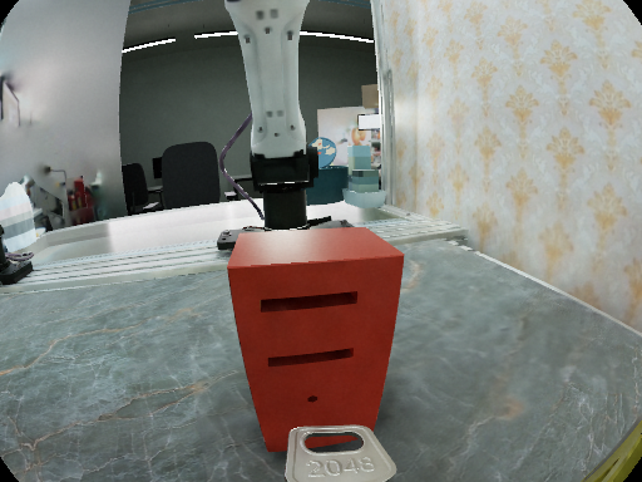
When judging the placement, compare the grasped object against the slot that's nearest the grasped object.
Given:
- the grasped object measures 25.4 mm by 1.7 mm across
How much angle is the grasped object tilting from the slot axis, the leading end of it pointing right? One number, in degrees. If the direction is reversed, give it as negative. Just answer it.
0
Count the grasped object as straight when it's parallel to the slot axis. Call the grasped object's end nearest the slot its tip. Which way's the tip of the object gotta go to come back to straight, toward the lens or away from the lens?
Toward
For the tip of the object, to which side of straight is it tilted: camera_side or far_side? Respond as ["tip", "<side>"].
["tip", "far_side"]
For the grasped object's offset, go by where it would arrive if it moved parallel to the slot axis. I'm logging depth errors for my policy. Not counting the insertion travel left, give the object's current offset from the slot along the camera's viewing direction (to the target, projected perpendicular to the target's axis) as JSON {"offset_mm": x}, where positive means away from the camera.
{"offset_mm": 3.3}
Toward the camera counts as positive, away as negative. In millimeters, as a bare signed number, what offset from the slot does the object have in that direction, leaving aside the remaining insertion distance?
-3.3
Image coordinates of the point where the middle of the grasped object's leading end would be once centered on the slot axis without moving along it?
x=328, y=421
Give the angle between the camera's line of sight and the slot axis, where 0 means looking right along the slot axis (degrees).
43 deg
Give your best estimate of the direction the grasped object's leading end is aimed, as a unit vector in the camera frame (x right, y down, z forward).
[-0.17, -0.21, 0.96]
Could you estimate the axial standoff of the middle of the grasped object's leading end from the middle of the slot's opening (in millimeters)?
25.1 mm
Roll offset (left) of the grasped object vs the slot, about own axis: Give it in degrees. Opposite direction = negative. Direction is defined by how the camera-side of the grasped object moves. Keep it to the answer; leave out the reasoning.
-12
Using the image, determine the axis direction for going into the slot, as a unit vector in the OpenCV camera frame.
[-0.19, -0.28, 0.94]
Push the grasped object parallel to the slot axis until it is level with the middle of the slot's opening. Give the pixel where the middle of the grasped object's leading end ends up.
x=313, y=365
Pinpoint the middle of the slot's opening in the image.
x=311, y=358
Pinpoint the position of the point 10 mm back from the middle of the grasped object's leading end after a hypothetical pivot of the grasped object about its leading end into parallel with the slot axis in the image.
x=339, y=459
